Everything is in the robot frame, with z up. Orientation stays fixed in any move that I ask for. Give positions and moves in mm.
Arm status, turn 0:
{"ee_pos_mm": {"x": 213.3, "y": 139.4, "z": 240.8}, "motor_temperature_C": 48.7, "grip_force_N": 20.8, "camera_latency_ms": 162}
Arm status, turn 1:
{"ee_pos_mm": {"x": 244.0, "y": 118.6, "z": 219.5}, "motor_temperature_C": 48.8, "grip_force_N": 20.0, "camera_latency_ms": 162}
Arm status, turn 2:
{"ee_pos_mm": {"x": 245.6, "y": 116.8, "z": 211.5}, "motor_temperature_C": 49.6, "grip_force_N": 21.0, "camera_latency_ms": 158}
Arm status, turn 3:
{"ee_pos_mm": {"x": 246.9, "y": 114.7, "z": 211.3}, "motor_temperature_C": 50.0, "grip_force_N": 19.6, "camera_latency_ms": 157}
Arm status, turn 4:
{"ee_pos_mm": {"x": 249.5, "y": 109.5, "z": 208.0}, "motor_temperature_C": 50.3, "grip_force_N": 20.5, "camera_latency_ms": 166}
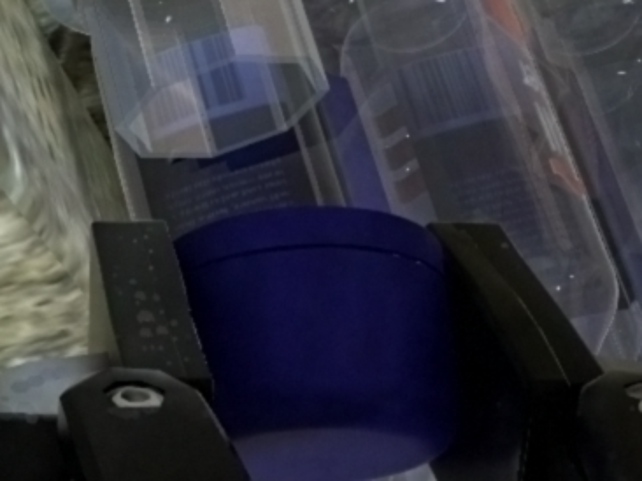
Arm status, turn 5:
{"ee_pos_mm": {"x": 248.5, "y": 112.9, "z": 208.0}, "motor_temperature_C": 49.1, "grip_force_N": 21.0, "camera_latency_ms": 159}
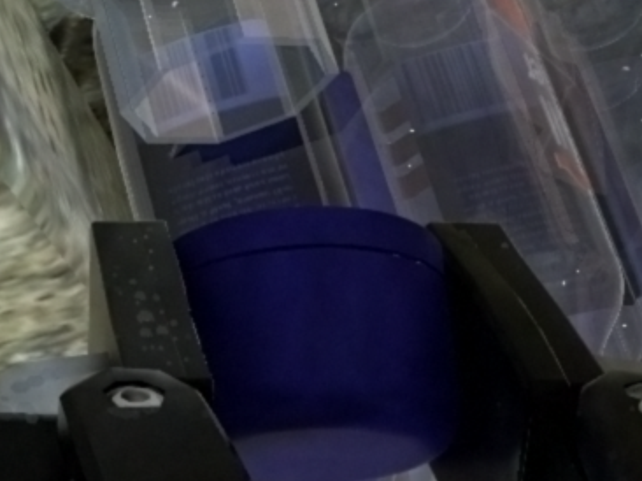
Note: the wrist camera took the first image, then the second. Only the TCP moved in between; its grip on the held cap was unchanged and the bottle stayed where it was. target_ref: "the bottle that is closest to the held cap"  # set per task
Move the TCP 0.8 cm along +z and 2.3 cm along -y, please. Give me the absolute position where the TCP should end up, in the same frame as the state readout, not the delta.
{"x": 248.5, "y": 89.9, "z": 216.0}
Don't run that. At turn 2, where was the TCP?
{"x": 245.6, "y": 116.8, "z": 211.5}
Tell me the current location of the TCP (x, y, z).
{"x": 248.5, "y": 112.9, "z": 208.0}
